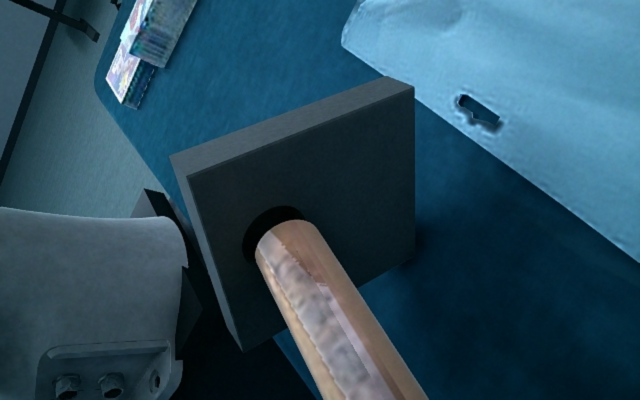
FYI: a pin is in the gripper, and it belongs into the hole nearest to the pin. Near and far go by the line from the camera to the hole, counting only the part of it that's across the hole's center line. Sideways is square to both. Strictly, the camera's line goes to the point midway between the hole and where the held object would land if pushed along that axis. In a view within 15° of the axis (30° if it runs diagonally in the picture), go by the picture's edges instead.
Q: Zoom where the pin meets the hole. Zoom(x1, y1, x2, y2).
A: zoom(190, 120, 470, 400)
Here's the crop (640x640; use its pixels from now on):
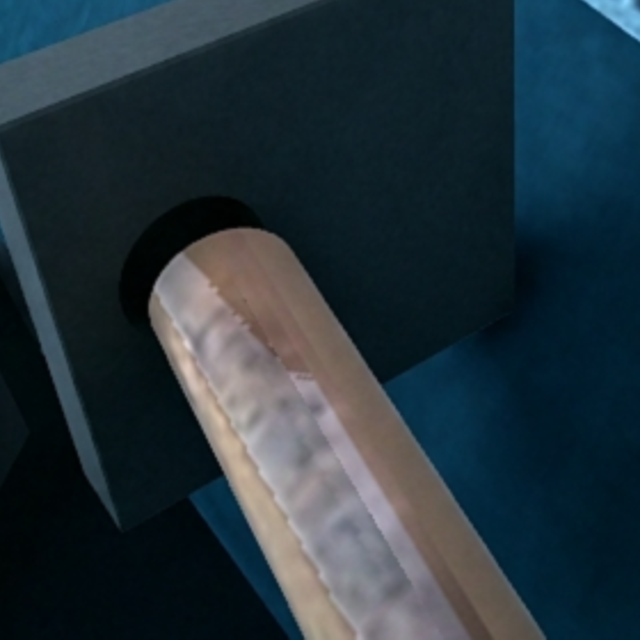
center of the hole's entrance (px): (195, 270)
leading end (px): (218, 280)
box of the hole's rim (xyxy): [119, 195, 266, 340]
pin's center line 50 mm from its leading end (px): (362, 533)
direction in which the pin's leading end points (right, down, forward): [-0.43, -0.61, 0.67]
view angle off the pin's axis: 50°
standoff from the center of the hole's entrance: 3.5 mm
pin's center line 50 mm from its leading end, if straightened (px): (404, 472)

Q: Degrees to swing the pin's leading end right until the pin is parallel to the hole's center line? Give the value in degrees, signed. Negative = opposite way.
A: -11

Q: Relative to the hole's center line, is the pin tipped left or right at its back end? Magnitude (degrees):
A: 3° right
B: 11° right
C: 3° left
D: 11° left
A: D

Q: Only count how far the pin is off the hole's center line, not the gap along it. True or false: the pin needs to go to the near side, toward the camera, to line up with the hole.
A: True

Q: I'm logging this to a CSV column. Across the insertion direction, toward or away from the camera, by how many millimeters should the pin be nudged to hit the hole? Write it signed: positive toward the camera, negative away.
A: 1.9

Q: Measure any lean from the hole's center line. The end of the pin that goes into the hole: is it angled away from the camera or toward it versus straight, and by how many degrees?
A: Toward the camera, 6°
